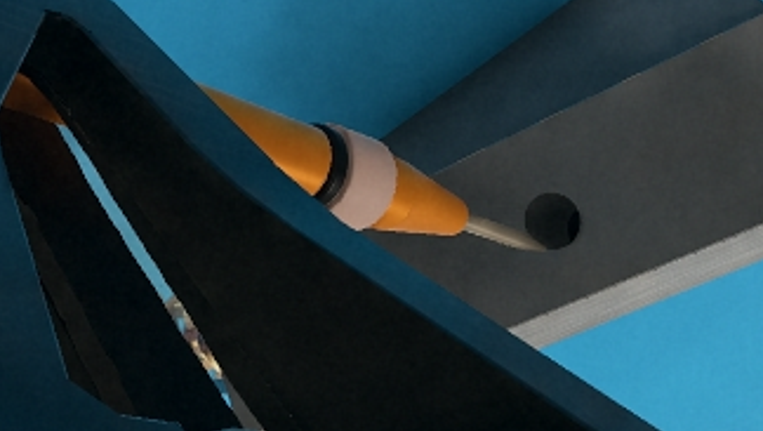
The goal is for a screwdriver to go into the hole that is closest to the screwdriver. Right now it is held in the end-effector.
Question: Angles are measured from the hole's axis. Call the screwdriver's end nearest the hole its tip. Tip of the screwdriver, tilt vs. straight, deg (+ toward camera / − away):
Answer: 19.2°
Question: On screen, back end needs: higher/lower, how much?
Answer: Lower, 6.1°
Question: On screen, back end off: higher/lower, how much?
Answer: Higher, 6.1°
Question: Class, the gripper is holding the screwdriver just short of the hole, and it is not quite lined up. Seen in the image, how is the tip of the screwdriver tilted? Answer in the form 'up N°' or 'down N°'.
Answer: down 6.1°
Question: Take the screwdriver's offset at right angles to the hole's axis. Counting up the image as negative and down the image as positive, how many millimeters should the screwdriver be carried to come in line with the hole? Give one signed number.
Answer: -3.7 mm
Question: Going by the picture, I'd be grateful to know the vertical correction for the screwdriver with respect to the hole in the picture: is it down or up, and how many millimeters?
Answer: Up, 3.7 mm
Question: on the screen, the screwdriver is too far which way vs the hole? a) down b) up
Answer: a
